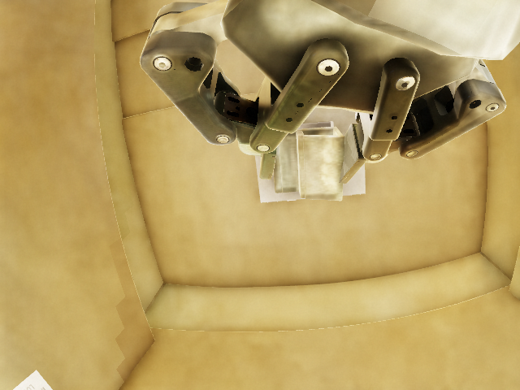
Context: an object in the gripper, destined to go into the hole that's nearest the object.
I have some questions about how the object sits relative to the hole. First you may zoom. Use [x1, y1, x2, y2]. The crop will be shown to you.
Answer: [220, 90, 350, 220]
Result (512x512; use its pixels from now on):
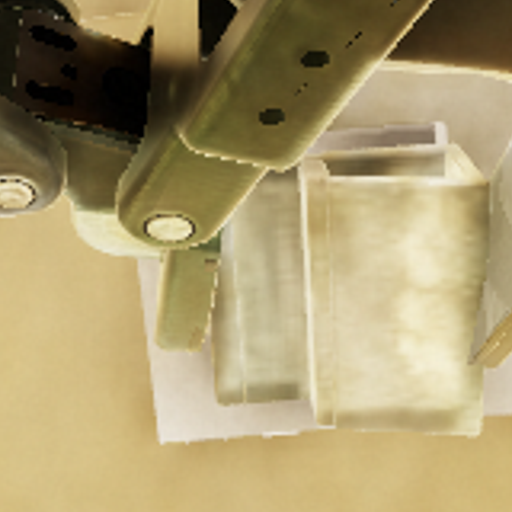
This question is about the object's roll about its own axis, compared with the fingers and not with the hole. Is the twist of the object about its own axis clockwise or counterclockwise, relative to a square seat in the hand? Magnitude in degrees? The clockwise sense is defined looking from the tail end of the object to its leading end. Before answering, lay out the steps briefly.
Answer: Across its leading end, its midline runs from [205, 285] to [456, 264]
Square in the fingers, that would run from [205, 265] to [454, 283]
So it's rolled about 10° counterclockwise
Answer: counterclockwise, 10°
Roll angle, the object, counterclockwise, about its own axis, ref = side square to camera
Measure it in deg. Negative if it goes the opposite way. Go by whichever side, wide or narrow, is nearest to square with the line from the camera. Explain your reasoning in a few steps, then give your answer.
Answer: Across its leading end, its midline runs from [205, 285] to [456, 264]
Square to the camera, that would run from [212, 314] to [453, 235]
So it's rolled about 15° clockwise
Answer: -15
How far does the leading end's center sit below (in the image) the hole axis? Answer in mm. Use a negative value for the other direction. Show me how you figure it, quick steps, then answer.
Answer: Leading end at [332, 274], hole at [336, 253]
Gap along the axis ≈ 18.6 mm
Pushed straight in, it lands at [325, 258]
Its miss has a component of 4.8 px down in the image
Scale that way ≈ 5.46 px/mm
Offset = 4.8 / 5.46 = 0.9 mm
Answer: 0.9
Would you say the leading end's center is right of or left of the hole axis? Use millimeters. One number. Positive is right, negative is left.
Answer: -2.1
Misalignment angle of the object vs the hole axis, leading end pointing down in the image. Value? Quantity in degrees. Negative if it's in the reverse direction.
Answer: -15
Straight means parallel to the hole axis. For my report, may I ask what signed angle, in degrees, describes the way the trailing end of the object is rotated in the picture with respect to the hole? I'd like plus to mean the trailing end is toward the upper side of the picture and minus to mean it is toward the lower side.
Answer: -15°
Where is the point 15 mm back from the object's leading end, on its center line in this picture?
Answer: [346, 315]
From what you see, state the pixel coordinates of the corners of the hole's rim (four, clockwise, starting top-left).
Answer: [204, 143], [445, 122], [461, 362], [230, 382]
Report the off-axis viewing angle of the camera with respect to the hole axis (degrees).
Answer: 9°
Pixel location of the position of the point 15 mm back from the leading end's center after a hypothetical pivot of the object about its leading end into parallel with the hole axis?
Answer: [339, 290]
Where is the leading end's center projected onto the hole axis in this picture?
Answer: [345, 269]
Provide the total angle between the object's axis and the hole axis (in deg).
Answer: 16°
